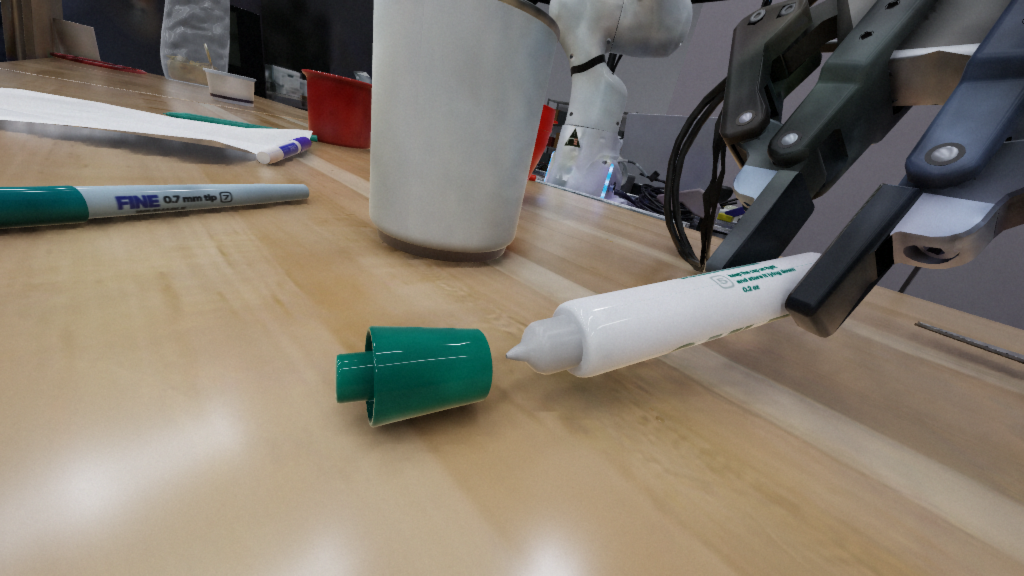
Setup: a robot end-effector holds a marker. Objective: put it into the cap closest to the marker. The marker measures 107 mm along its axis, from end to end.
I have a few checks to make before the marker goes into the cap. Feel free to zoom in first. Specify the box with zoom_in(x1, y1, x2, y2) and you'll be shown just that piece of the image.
zoom_in(390, 230, 640, 480)
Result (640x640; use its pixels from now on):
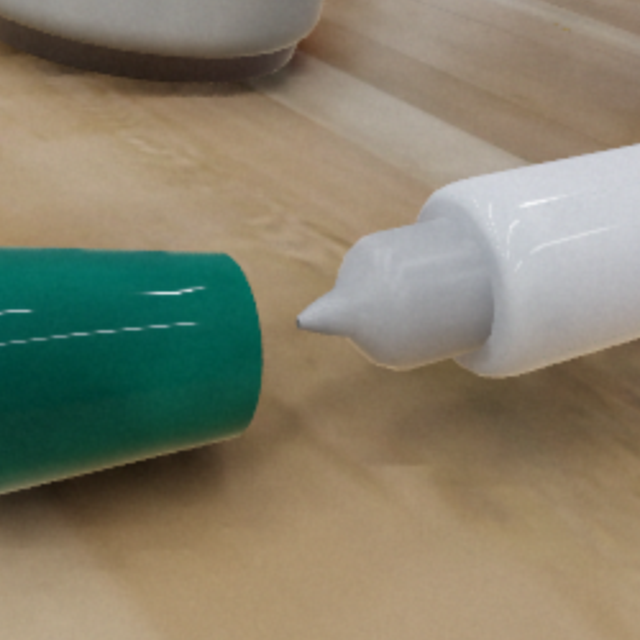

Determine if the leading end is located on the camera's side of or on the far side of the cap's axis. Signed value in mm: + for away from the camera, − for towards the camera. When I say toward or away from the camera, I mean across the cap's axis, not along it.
-4.6

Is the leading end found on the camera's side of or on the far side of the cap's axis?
Camera's side

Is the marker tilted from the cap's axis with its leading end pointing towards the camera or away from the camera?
Away

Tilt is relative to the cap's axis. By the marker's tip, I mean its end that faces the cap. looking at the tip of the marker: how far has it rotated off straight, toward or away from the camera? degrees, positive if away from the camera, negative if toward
+7°
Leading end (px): [298, 323]
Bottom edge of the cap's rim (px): [233, 428]
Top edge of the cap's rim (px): [220, 260]
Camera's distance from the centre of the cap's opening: 7.8 cm
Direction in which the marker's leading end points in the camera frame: [-0.91, 0.16, -0.38]
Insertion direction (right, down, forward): [-0.89, 0.00, -0.46]
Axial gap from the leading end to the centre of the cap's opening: 4.5 mm
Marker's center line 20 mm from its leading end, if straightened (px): [493, 304]
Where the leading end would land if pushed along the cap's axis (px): [247, 328]
